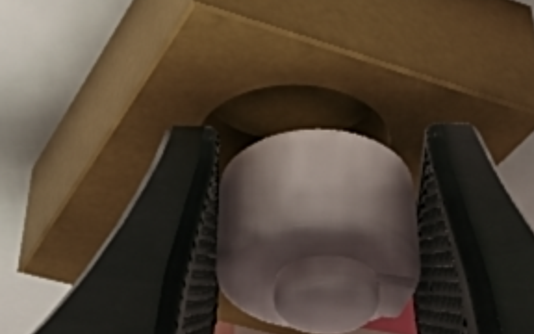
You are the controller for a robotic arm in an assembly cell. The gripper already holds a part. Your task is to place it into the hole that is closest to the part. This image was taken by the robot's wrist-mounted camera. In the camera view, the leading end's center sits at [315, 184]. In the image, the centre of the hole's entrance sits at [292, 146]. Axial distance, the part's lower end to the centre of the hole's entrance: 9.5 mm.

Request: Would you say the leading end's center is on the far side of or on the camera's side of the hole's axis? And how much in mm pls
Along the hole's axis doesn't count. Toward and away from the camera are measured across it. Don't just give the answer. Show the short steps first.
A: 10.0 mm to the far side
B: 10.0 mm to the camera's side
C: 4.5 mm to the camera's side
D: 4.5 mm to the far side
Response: Leading end at [315, 184], hole at [292, 146]
Gap along the axis ≈ 9.5 mm
Pushed straight in, it lands at [314, 126]
Its miss has a component of 19.8 px towards the camera
Scale that way ≈ 4.41 px/mm
Offset = 19.8 / 4.41 = 4.5 mm
Answer: C
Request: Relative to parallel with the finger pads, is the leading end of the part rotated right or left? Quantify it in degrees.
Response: left, 2°
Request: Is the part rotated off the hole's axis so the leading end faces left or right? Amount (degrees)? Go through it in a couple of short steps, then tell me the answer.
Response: Leading end at [315, 184]
10 mm back along its center line: [317, 250]
If it were straight, that would be at [318, 250]
The difference has a component of 0.5 px left
At about 7.96 px/mm, that's 0.5 / 7.96 = 0.1 mm
Its tail end leans asin(0.1 / 10) = 1° that way, so its leading end points right
Answer: right, 1°
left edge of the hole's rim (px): [195, 148]
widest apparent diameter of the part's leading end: 194 px
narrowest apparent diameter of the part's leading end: 113 px
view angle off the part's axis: 55°
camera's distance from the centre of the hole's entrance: 18.5 cm
